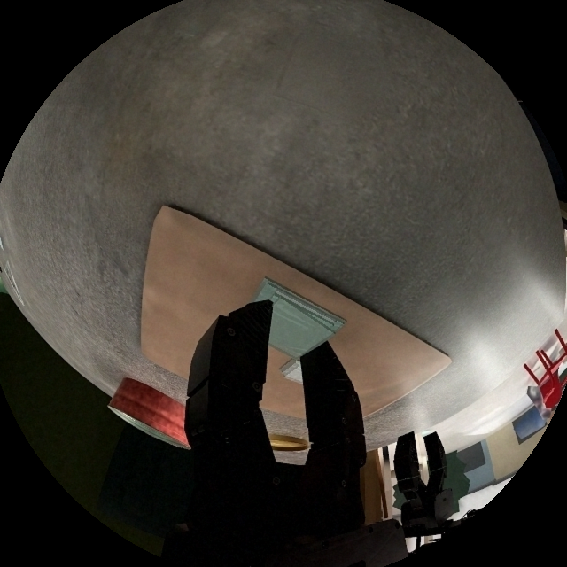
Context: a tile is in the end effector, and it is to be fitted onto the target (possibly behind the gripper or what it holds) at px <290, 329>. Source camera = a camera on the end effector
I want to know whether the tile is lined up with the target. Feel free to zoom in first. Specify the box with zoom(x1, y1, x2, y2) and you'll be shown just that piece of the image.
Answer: zoom(210, 240, 370, 400)
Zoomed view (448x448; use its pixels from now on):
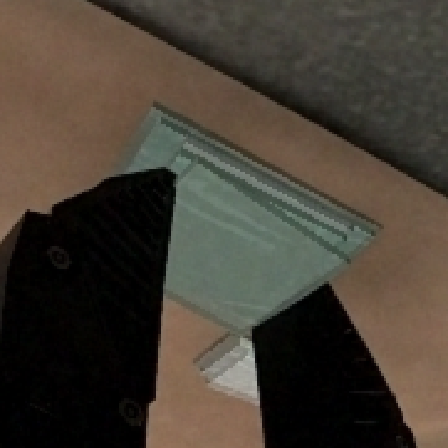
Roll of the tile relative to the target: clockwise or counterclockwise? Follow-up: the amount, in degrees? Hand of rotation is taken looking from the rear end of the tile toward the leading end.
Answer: 7° clockwise
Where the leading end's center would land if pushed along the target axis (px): (225, 233)
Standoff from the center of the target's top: 8.2 mm
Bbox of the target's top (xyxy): [106, 153, 349, 322]
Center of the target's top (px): (224, 249)
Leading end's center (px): (223, 255)
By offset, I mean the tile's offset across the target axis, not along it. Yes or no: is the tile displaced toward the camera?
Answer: Yes
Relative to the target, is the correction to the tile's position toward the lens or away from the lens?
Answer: Away from the lens
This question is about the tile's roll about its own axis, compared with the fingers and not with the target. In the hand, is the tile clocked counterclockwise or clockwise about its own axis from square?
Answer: Counterclockwise
